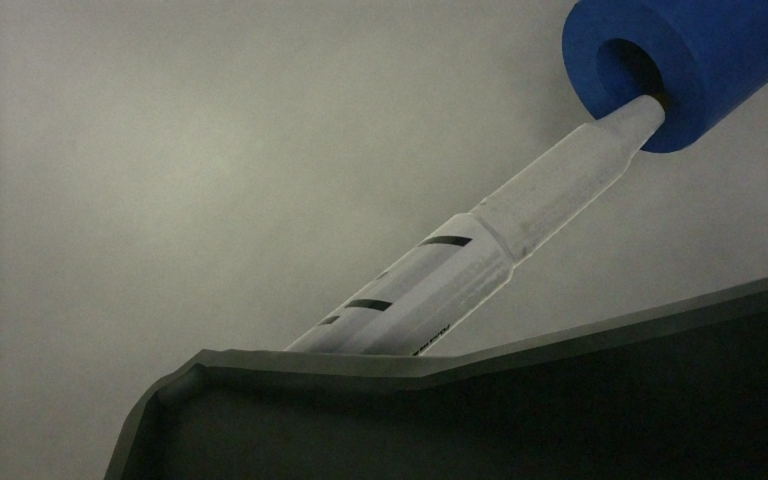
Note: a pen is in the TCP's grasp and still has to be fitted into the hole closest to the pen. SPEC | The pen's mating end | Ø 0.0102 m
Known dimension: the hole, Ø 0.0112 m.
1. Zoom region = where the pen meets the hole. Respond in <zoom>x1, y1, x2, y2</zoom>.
<zoom>378, 0, 768, 390</zoom>
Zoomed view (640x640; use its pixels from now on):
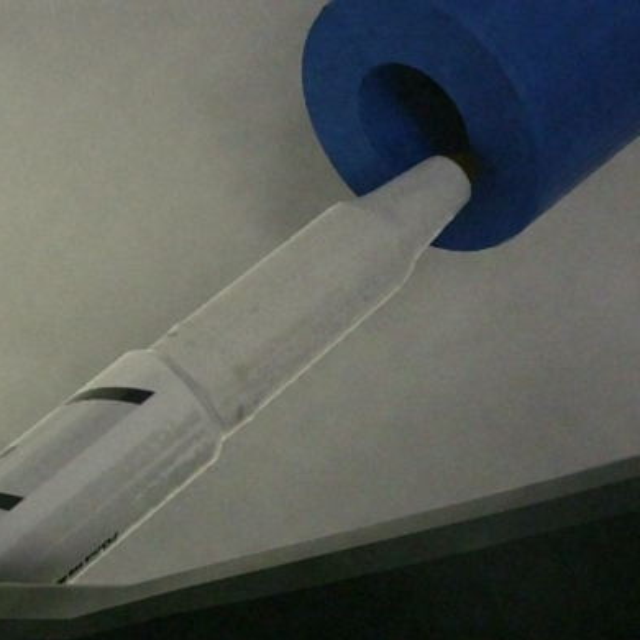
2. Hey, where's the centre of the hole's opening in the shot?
[411, 126]
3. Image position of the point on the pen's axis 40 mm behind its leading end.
[87, 474]
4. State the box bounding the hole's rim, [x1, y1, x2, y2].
[357, 62, 469, 186]
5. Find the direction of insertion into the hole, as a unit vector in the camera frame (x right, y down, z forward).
[0.76, -0.56, 0.32]
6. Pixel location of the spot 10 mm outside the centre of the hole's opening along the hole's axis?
[326, 189]
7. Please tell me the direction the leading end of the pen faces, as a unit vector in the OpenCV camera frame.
[0.76, -0.60, 0.23]
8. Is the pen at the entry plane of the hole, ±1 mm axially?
Yes
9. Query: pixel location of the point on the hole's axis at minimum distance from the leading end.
[410, 126]
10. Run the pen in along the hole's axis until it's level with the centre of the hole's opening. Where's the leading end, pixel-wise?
[471, 160]
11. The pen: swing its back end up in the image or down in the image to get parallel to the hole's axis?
Up
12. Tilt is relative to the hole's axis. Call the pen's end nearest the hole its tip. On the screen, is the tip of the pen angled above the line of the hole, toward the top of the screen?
Yes
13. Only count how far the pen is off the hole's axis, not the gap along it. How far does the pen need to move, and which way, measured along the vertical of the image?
5.1 mm toward the top
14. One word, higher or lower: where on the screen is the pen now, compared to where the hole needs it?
lower
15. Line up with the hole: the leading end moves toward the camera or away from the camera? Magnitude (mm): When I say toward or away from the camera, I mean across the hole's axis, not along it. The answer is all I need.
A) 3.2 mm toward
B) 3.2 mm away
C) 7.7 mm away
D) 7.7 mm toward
B
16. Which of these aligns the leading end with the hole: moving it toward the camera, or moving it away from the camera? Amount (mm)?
Away, 3.2 mm
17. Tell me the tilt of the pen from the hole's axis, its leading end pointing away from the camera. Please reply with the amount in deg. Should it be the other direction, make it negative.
-6
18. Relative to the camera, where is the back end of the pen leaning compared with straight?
Away from the camera
